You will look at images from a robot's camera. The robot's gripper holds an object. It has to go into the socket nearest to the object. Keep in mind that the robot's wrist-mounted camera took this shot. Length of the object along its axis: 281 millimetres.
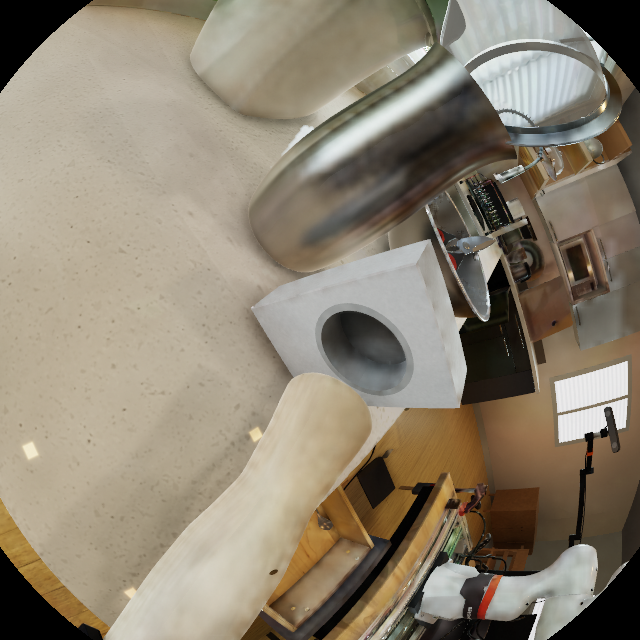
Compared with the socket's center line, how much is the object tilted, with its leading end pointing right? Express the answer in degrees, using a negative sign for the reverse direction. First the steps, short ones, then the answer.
Leading end at (333, 402)
50 mm back along its center line: (275, 496)
If it were straight, that would be at (269, 492)
The difference has a component of 7.5 px right
At about 2.63 px/mm, that's 7.5 / 2.63 = 2.9 mm
Its rear end leans asin(2.9 / 50) = 3° that way, so its leading end points left
Answer: -3
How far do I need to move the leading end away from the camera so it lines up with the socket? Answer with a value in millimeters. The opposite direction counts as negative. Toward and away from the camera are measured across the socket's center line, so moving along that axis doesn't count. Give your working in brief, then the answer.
Leading end at (333, 402), socket at (362, 354)
Gap along the axis ≈ 19.5 mm
Pushed straight in, it lands at (351, 374)
Its miss has a component of 22.6 px away from the camera
Scale that way ≈ 1.34 px/mm
Offset = 22.6 / 1.34 = 16.9 mm
Answer: -16.9
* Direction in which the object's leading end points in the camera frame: [0.46, -0.57, 0.69]
